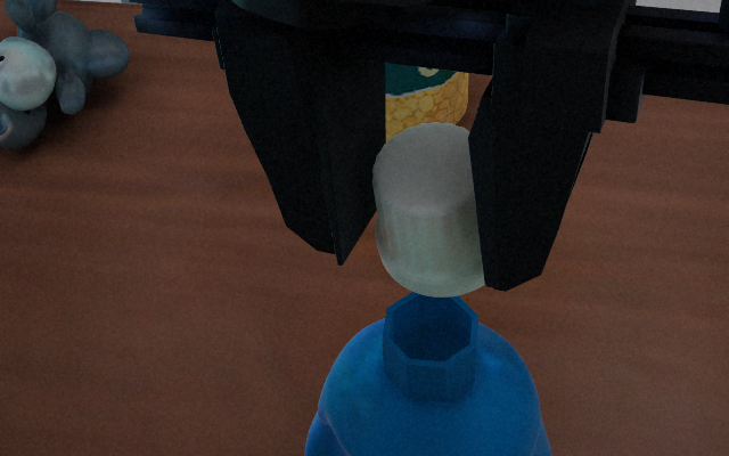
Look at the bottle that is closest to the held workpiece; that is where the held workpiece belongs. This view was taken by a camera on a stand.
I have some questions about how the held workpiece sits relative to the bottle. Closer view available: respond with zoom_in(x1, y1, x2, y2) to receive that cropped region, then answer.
zoom_in(290, 90, 620, 420)
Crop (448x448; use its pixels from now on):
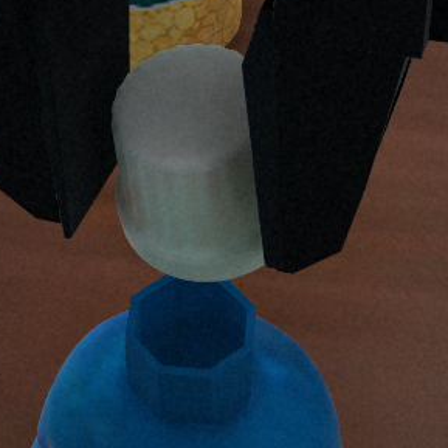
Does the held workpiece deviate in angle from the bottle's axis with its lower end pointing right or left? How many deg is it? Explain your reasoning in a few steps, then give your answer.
Lower end at [211, 205]
20 mm back along its center line: [194, 120]
If it were straight, that would be at [213, 101]
The difference has a component of 19.1 px left
At about 7.8 px/mm, that's 19.1 / 7.8 = 2.4 mm
Its top leans asin(2.4 / 20) = 7° that way, so its lower end points right
Answer: right, 7°
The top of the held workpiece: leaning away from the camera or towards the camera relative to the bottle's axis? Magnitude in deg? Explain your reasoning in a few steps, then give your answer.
Lower end at [211, 205]
20 mm back along its center line: [194, 120]
If it were straight, that would be at [213, 101]
The difference has a component of 16.9 px towards the camera
At about 5.33 px/mm, that's 16.9 / 5.33 = 3.2 mm
Its top leans asin(3.2 / 20) = 9° that way, so its lower end points away from the camera
Answer: towards, 9°
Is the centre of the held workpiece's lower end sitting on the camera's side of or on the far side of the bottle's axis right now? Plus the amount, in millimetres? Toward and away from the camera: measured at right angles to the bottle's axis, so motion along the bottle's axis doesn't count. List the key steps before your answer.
Lower end at [211, 205], bottle at [191, 322]
Gap along the axis ≈ 20.1 mm
Pushed straight on, it lands at [209, 293]
Its miss has a component of 29.4 px away from the camera
Scale that way ≈ 5.24 px/mm
Offset = 29.4 / 5.24 = 5.6 mm
Answer: far side, 5.6 mm
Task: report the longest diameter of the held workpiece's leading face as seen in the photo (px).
183 px
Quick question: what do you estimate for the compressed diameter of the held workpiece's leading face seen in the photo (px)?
151 px
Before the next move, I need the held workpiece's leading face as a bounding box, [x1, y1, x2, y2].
[121, 132, 303, 284]
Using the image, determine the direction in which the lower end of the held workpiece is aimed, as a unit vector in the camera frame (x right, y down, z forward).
[0.19, 0.56, 0.81]
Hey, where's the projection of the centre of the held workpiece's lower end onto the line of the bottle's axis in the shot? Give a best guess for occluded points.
[191, 235]
